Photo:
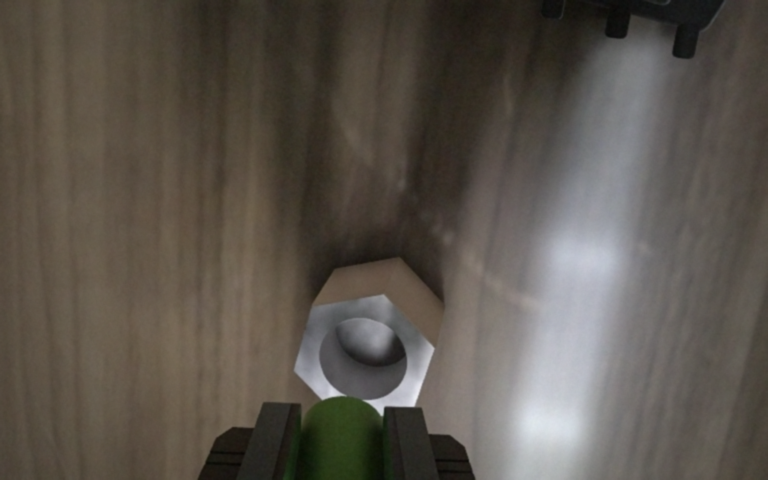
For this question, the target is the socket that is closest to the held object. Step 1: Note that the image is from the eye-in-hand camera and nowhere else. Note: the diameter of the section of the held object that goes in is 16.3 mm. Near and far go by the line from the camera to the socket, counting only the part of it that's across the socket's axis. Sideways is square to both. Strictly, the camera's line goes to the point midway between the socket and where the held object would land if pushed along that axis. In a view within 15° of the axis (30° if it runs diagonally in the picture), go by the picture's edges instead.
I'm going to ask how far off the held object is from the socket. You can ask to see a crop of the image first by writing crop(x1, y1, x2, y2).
crop(230, 210, 500, 480)
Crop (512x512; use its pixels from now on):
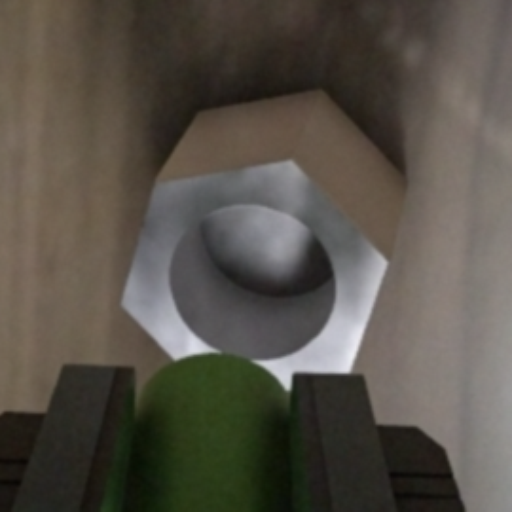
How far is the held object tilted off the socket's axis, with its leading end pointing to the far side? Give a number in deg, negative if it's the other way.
-4
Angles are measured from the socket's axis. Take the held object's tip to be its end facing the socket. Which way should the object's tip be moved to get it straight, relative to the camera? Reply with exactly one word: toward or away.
away
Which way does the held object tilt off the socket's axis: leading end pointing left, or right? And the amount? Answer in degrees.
Left, 11°
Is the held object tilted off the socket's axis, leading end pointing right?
No
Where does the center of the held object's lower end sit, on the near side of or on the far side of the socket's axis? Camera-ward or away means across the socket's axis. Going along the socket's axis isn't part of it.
Far side
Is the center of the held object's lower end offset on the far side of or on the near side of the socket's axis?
Far side
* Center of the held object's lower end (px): (214, 418)
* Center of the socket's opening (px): (252, 283)
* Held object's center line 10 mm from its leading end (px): (210, 483)
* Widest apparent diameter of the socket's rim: 170 px
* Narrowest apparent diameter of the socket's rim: 151 px
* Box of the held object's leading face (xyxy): [134, 351, 294, 482]
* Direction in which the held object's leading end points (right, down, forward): [-0.01, -0.41, 0.91]
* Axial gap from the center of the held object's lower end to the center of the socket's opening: 20.9 mm
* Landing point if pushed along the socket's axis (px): (250, 326)
